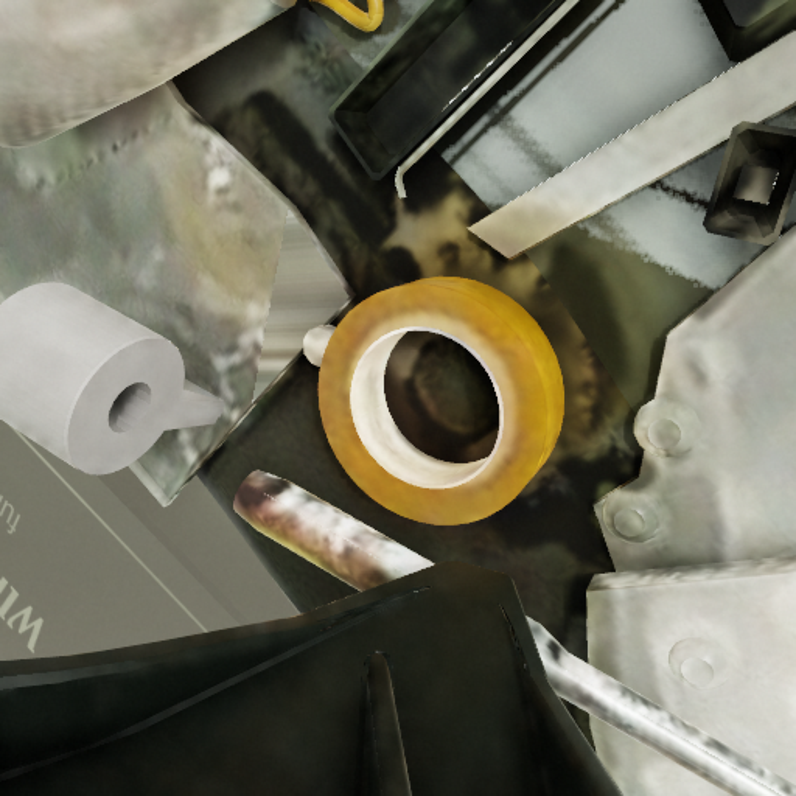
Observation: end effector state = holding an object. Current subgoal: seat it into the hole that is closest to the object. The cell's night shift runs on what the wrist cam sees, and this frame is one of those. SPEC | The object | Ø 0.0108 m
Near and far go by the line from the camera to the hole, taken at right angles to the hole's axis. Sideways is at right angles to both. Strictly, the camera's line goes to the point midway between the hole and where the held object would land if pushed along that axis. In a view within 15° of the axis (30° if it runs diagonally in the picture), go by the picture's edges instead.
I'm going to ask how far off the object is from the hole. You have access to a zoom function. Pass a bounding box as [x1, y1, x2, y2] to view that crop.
[0, 200, 460, 660]
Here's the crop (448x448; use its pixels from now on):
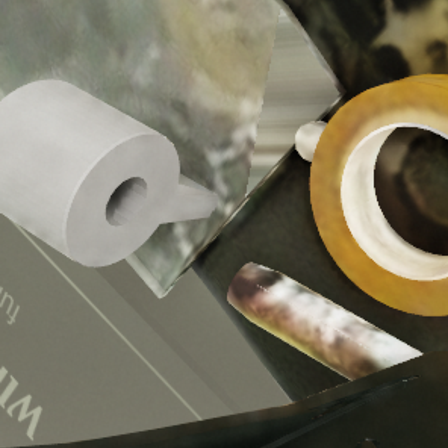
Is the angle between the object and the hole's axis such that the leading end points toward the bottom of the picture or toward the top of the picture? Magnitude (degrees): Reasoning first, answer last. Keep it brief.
Leading end at (241,282)
20 mm back along its center line: (326,332)
If it were straight, that would be at (325,333)
The difference has a component of 2.1 px toward the top of the picture
At about 5.46 px/mm, that's 2.1 / 5.46 = 0.4 mm
Its tail end leans asin(0.4 / 20) = 1° that way, so its leading end points toward the bottom of the picture
Answer: 1° down
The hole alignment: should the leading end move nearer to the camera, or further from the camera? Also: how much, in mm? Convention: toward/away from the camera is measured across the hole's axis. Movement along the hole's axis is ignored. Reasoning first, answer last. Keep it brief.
Leading end at (241,282), hole at (127,201)
Gap along the axis ≈ 34.9 mm
Pushed straight in, it lands at (112,203)
Its miss has a component of 11.3 px nearer to the camera
Scale that way ≈ 2.81 px/mm
Offset = 11.3 / 2.81 = 4.0 mm
Answer: 4.0 mm further
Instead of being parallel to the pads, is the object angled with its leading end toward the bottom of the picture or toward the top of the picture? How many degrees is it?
0°
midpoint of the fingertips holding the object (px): (409,384)
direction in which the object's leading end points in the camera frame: [-0.85, -0.42, 0.31]
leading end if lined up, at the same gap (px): (254,278)
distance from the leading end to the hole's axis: 4.5 mm
